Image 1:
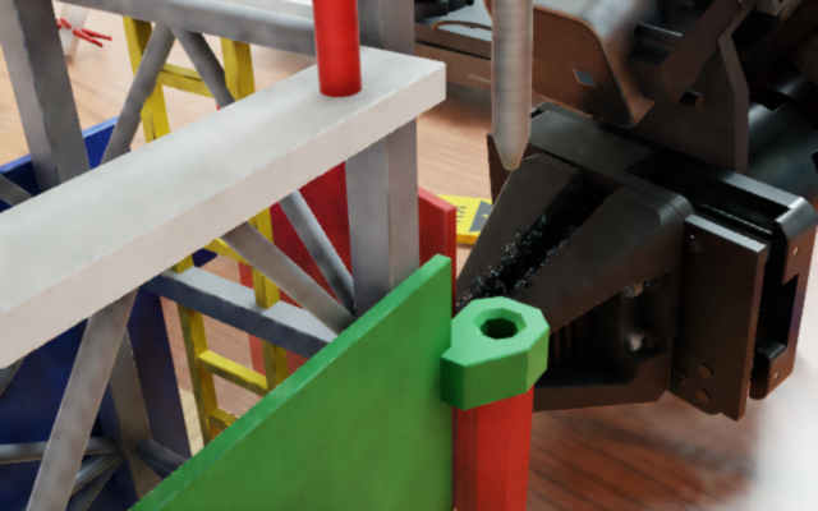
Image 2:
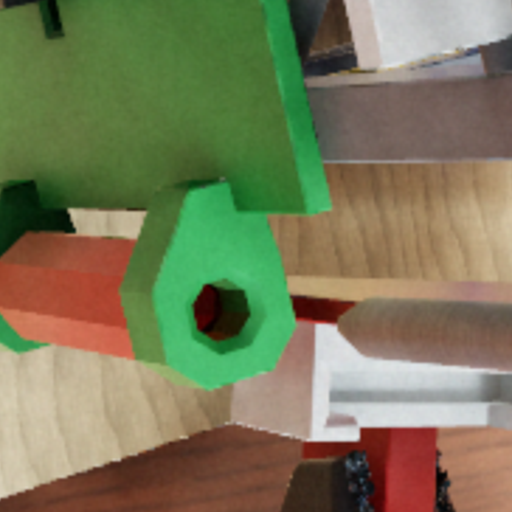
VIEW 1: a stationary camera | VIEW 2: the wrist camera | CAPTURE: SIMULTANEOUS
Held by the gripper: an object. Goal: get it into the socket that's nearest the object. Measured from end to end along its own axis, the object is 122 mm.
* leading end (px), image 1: (510, 168)
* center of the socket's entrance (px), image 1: (499, 323)
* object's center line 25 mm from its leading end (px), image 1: (512, 14)
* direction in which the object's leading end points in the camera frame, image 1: [0.05, 0.85, 0.53]
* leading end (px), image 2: (345, 325)
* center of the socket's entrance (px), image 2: (226, 310)
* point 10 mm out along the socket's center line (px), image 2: (265, 315)
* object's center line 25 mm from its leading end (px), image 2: (480, 335)
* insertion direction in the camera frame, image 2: [-0.51, -0.03, 0.86]
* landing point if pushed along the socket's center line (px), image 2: (213, 309)
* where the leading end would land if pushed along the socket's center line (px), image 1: (504, 327)
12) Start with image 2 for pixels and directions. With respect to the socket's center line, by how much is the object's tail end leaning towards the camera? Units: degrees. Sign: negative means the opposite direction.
-1
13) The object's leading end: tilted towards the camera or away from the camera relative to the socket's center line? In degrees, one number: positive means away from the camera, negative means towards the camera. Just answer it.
-1
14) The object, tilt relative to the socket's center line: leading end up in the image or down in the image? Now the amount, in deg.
down, 1°
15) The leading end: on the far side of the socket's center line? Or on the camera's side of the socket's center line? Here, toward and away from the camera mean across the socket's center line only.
camera's side
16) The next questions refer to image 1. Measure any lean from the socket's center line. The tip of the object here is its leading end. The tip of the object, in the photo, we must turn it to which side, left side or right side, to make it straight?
left
